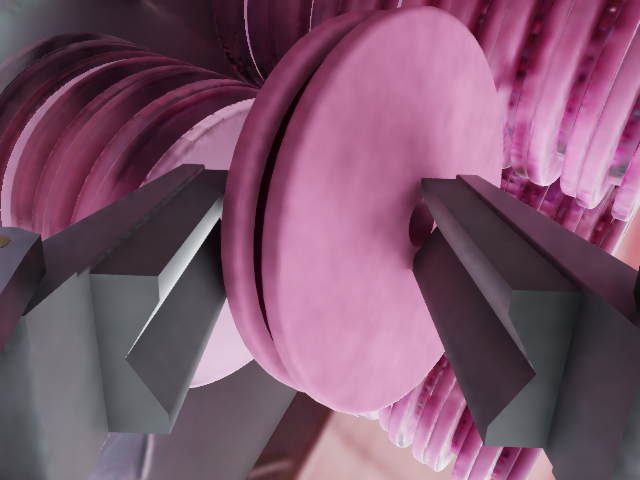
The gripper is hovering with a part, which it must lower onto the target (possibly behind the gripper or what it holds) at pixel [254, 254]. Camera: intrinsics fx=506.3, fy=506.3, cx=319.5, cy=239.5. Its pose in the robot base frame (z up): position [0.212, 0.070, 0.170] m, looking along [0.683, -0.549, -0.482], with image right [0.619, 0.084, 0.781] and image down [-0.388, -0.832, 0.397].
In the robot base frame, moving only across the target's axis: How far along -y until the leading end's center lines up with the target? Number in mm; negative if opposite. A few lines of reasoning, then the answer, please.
Move toward the bottom of the picture ≈ 23.3 mm, along [-0.63, -0.78, 0.00]
Move to the far side ≈ 11.0 mm, along [0.78, -0.63, 0.00]
y: 23.3 × -0.78 + 11.0 × -0.63 = -25.1 mm
So: 25.1
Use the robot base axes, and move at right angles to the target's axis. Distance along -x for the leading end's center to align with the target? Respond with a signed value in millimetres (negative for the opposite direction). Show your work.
Move toward the bottom of the picture ≈ 23.3 mm, along [-0.63, -0.78, 0.00]
Move to the far side ≈ 11.0 mm, along [0.78, -0.63, 0.00]
x: 23.3 × -0.63 + 11.0 × 0.78 = -6.1 mm
So: 6.1
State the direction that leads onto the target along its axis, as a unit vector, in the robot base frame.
[0.00, 0.00, -1.00]
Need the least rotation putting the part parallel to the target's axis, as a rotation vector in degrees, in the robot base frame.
[14, 2, 0]
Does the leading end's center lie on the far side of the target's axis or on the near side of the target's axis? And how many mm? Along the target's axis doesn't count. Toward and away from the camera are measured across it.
Near side, 11.0 mm
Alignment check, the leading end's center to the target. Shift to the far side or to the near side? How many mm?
Far side, 11.0 mm
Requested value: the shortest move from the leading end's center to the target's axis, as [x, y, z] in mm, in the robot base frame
[-6.1, -25.0, 0.0]
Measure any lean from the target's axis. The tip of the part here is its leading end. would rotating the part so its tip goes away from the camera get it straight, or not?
no
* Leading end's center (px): (364, 211)
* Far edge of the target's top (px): (320, 278)
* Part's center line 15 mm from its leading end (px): (419, 222)
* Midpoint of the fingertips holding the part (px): (328, 221)
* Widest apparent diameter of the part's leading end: 382 px
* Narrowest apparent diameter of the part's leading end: 224 px
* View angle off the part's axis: 56 degrees
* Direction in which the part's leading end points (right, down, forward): [-0.75, -0.20, 0.62]
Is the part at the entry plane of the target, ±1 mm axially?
No
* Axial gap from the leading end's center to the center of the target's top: 30.4 mm
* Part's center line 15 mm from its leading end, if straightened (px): (419, 235)
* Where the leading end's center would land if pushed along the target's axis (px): (271, 169)
